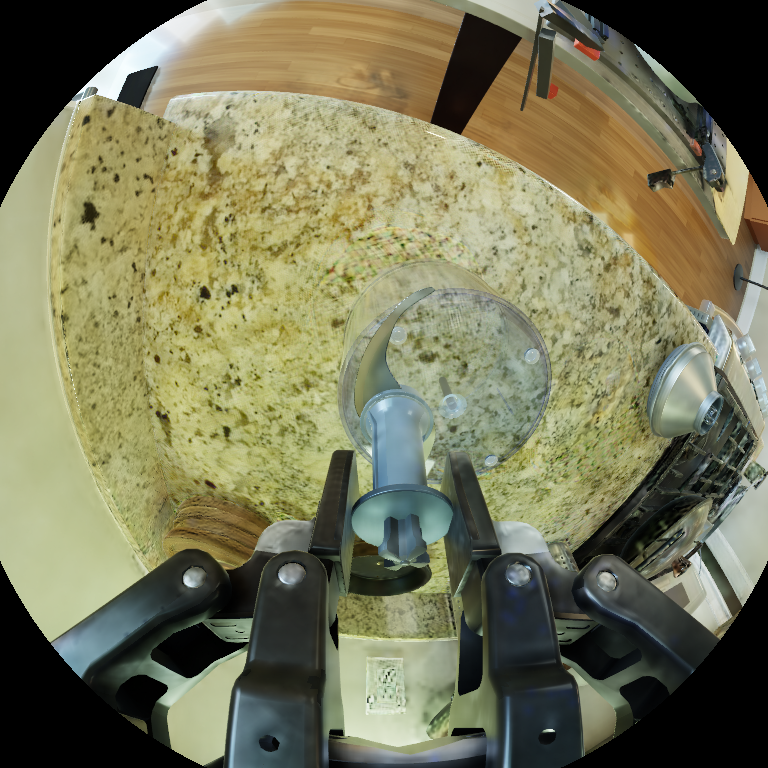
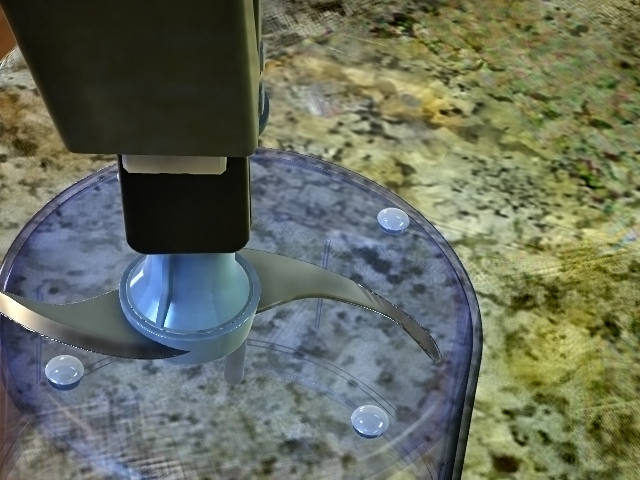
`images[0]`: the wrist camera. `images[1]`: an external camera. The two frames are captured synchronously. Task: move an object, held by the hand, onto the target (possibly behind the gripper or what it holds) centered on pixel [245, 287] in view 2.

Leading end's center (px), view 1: (396, 411)
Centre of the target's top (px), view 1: (453, 410)
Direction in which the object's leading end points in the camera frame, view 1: [0.01, -0.44, 0.90]
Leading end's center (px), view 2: (189, 319)
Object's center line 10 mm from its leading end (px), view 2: (190, 285)
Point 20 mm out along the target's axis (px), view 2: (252, 224)
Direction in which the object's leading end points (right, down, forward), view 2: [-0.08, 0.72, 0.68]
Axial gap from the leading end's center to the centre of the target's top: 19.2 mm
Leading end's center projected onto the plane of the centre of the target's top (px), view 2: (185, 380)
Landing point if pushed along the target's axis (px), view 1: (394, 389)

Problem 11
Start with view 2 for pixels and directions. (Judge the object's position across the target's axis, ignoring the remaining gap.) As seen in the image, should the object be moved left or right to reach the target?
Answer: Right

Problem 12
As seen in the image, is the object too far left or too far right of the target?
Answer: Too far left

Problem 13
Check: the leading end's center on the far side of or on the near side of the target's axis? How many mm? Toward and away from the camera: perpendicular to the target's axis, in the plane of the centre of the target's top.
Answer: Near side, 30.5 mm

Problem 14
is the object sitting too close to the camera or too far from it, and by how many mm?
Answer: too close to the camera, 30.5 mm

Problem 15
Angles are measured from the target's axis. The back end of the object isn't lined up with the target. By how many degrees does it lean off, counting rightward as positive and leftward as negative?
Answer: -2°

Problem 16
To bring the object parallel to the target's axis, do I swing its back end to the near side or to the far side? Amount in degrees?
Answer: Far side, 1°

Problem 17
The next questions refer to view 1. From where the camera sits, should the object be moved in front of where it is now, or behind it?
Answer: behind

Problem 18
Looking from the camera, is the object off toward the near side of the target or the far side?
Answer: Near side
